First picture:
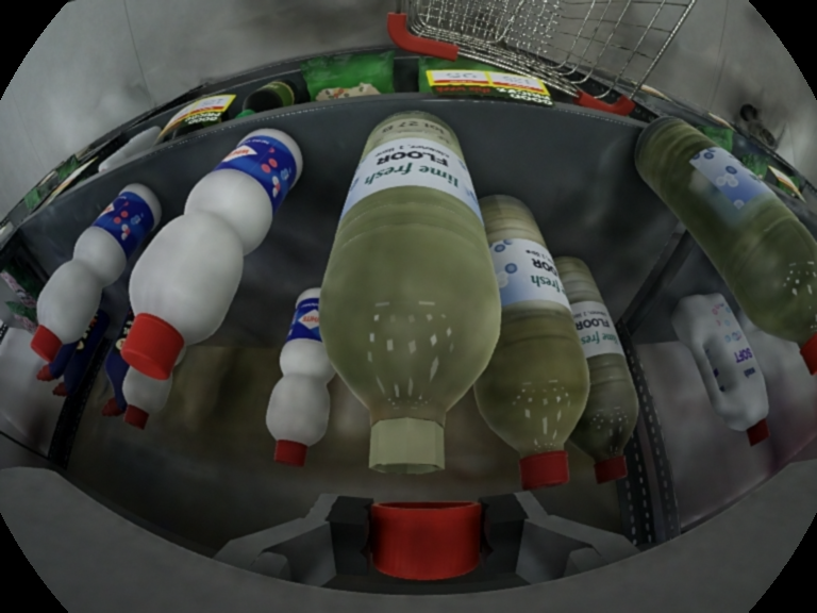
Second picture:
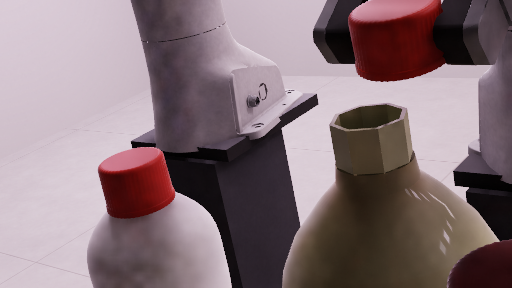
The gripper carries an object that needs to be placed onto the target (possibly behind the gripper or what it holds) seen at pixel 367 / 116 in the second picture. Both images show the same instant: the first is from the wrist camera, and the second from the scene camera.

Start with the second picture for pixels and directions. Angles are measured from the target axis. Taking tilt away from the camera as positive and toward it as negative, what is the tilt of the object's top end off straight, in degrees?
-6°
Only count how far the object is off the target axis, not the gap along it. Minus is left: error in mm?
13.7 mm
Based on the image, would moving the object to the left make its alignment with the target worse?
No
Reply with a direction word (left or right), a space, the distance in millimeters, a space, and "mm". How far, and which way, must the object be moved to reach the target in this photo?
left 13.7 mm
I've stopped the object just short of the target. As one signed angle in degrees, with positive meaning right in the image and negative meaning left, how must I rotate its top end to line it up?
4°
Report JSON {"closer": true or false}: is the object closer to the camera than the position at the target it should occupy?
{"closer": false}
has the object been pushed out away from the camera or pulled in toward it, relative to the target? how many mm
pushed out away from the camera, 10.1 mm
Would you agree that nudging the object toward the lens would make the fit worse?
No
